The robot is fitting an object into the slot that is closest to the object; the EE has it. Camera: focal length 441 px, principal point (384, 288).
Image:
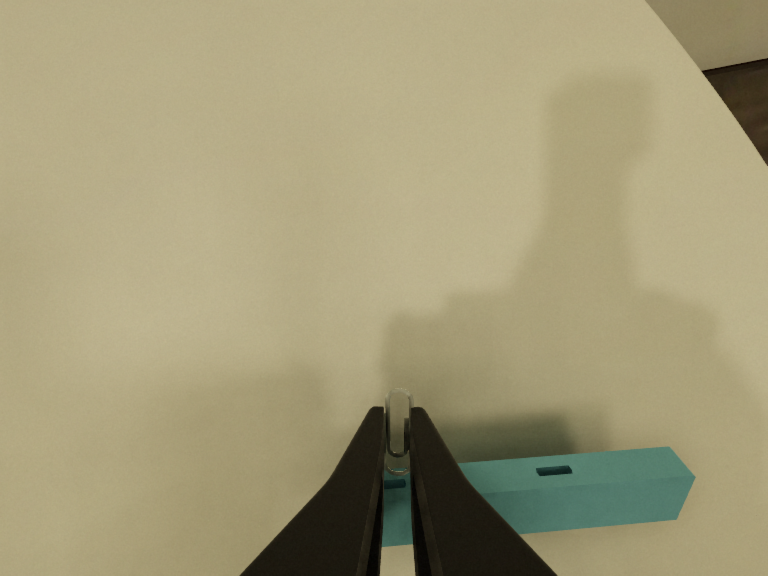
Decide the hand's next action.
Roll the object 11 degrees counterclockwise, as seen from its tail end. Move the object 0.26 cm left and 0.22 cm toward the camera. Then push it straight in.
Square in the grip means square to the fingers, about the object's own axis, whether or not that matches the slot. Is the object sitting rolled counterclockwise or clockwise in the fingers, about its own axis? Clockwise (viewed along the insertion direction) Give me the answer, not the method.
Clockwise
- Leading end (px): (397, 475)
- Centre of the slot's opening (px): (387, 484)
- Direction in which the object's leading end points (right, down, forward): [0.01, 0.89, 0.45]
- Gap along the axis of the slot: 0.08 cm
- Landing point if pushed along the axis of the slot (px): (397, 477)
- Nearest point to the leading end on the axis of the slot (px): (387, 482)
